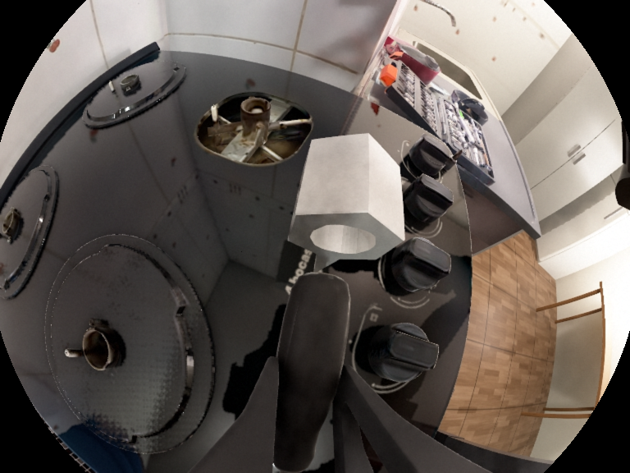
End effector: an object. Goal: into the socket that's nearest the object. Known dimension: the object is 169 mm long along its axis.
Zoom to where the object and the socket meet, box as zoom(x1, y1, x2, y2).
zoom(50, 103, 420, 473)
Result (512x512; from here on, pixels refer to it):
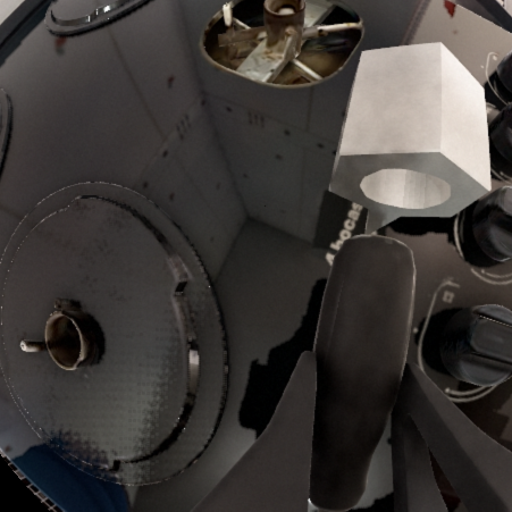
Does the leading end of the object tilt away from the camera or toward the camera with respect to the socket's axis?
toward
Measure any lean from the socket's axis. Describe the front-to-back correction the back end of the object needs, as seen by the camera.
Leaning toward the camera
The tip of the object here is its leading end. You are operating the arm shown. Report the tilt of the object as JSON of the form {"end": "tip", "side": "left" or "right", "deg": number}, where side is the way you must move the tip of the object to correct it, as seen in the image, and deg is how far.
{"end": "tip", "side": "left", "deg": 2}
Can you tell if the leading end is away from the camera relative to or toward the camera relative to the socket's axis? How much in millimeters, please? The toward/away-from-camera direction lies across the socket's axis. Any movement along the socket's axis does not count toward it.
0.2 mm toward
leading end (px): [378, 238]
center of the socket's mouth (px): [405, 191]
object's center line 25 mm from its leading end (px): [365, 322]
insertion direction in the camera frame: [0.14, -0.90, 0.42]
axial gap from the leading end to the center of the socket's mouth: 16.3 mm
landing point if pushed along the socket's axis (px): [385, 188]
